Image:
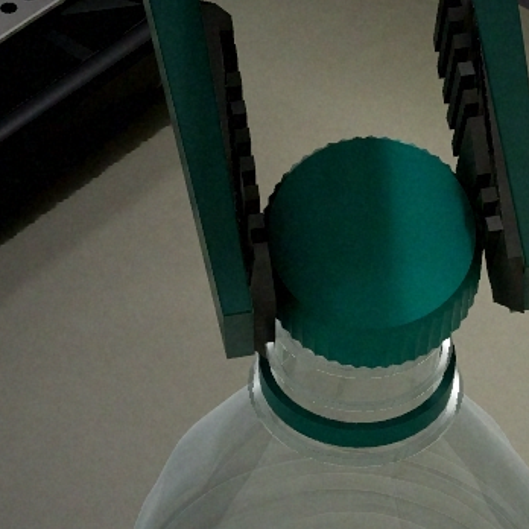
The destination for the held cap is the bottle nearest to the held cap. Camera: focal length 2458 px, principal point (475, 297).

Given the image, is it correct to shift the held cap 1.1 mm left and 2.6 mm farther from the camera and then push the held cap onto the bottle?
Not yet. Tilt the held cap's top 21.2 deg farther from the camera, pivoting on its bottom. Then make that move, and slide it straight on.
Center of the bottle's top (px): (360, 303)
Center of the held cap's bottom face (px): (370, 265)
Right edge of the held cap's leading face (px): (480, 271)
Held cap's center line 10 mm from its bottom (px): (371, 237)
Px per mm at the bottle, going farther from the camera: 4.9
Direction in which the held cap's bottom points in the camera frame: [-0.06, 0.38, 0.92]
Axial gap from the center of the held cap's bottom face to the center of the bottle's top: 10.9 mm
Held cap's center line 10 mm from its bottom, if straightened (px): (373, 216)
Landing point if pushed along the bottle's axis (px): (367, 317)
